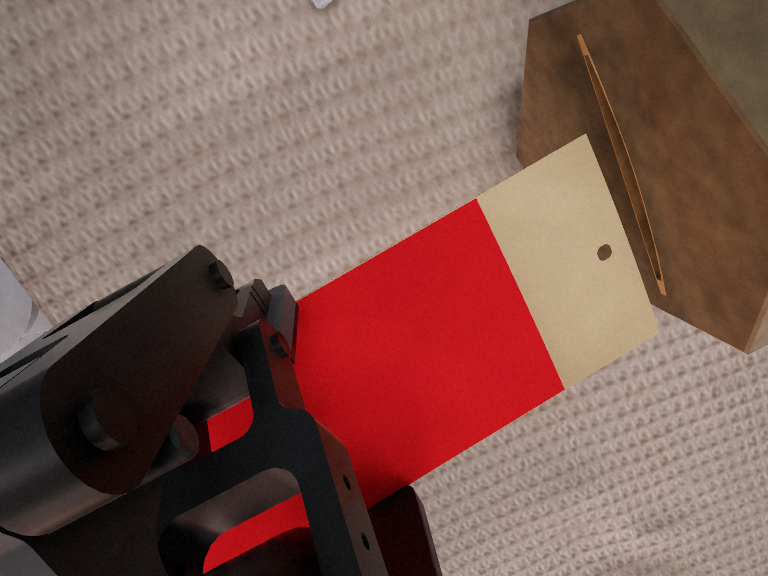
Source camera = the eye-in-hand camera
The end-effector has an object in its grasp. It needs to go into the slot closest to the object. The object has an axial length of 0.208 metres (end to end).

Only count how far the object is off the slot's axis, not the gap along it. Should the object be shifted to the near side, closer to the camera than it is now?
Yes
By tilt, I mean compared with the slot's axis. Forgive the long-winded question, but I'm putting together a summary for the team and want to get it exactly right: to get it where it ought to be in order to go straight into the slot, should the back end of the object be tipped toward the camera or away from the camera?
Away
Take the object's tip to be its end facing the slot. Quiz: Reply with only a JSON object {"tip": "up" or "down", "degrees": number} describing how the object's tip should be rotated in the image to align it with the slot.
{"tip": "down", "degrees": 2}
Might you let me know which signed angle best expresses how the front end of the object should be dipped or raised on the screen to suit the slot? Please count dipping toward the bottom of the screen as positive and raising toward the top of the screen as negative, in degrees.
+2°
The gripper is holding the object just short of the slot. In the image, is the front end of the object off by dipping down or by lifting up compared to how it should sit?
up
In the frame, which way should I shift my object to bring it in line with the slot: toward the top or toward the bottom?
top
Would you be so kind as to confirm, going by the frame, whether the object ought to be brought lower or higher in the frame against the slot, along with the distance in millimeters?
Higher, 16.2 mm
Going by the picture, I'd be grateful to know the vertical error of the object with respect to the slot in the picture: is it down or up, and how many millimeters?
Down, 16.2 mm
